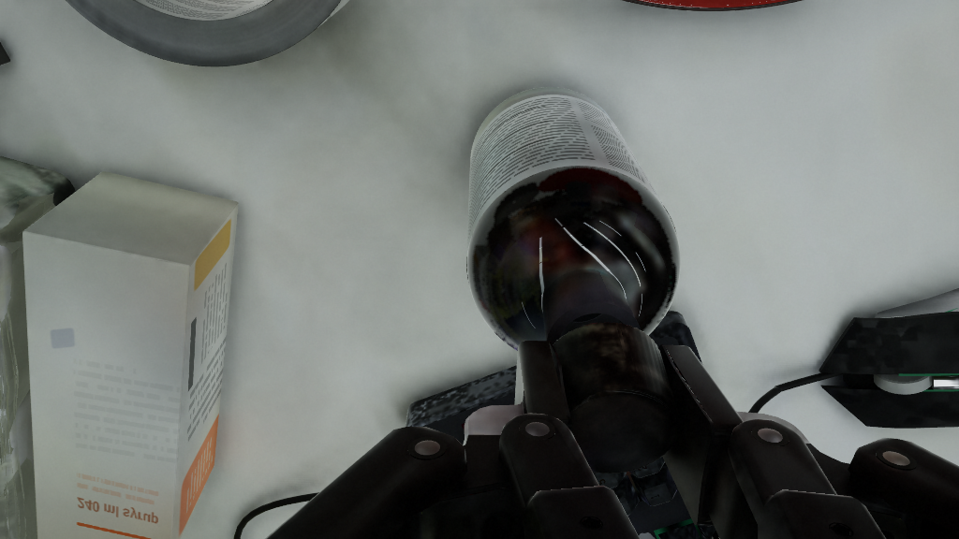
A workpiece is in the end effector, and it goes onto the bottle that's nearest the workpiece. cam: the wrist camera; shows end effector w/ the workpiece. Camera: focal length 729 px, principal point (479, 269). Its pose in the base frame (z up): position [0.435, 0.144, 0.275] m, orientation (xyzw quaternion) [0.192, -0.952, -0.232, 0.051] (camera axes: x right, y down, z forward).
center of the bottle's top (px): (594, 343)
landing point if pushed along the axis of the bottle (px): (597, 352)

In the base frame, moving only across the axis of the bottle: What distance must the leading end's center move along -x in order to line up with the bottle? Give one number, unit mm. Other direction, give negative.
-1.8
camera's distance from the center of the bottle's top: 17.2 cm
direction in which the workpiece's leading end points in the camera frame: [-0.01, -0.59, 0.80]
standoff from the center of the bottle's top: 5.5 mm

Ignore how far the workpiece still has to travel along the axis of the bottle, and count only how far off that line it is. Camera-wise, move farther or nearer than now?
Nearer

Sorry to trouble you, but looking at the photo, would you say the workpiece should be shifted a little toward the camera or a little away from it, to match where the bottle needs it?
toward
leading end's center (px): (601, 366)

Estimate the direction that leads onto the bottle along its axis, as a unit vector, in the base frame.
[0.00, 0.00, -1.00]

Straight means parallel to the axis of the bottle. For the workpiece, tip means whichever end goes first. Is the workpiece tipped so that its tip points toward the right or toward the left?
Its tip points toward the right.

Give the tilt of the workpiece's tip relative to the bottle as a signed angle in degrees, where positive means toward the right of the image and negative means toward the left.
+2°

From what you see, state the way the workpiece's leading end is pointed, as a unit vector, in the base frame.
[0.06, -0.14, -0.99]

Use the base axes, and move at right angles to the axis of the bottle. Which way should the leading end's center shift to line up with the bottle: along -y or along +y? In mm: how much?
-y, 1.9 mm
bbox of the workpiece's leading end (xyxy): [541, 321, 661, 406]

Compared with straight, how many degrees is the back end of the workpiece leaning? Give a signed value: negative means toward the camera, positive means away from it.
+9°
